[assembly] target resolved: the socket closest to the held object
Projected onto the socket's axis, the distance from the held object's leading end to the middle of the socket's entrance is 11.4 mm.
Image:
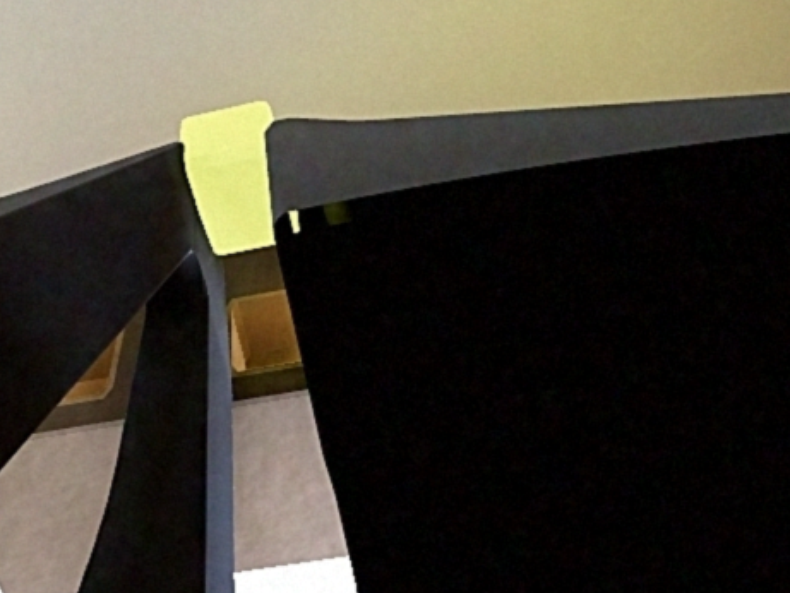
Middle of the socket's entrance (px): (281, 327)
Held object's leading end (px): (256, 223)
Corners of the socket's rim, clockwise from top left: (231, 302), (327, 286), (339, 355), (230, 372)
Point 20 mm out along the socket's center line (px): (247, 178)
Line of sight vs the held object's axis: 46°
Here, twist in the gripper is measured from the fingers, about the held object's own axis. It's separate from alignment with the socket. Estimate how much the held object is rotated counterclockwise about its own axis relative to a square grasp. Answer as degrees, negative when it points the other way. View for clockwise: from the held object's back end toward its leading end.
-2
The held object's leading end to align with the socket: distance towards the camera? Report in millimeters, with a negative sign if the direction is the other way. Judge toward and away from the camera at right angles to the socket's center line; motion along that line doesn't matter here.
4.3
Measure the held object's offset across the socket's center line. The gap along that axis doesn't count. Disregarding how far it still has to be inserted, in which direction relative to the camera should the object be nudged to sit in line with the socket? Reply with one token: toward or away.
toward
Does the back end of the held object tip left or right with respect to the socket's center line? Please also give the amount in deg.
Left, 5°
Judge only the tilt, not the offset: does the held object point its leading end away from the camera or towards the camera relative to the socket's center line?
Away
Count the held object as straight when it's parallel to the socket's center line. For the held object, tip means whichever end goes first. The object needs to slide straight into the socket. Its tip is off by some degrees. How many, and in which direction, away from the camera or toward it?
9 degrees, away from the camera.
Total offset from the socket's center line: 4.3 mm
